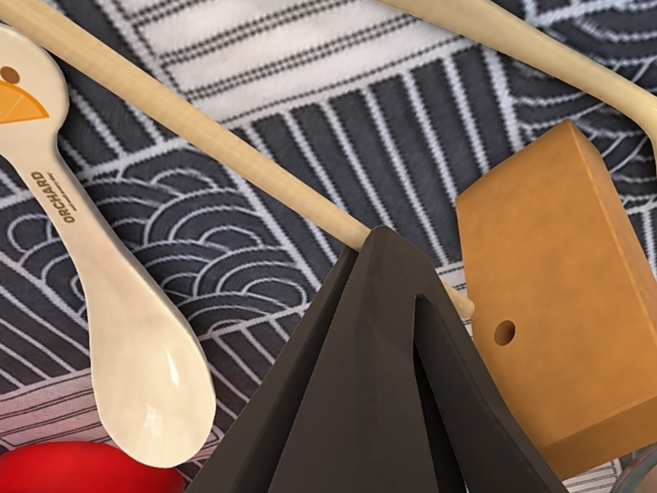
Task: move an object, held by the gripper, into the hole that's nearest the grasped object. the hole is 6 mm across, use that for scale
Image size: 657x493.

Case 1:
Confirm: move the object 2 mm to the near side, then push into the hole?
No. Swing the object's tail end 5° to the far side, pivoting on its leading end. Then make that move, and slide it straight in.
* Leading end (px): (467, 310)
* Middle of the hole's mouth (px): (504, 332)
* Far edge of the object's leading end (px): (461, 306)
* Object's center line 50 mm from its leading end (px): (293, 193)
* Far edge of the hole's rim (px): (496, 327)
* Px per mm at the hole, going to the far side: 3.3
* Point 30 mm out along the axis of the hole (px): (413, 272)
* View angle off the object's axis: 44°
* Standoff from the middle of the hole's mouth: 11 mm
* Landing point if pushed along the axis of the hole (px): (498, 331)
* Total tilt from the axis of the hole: 5°
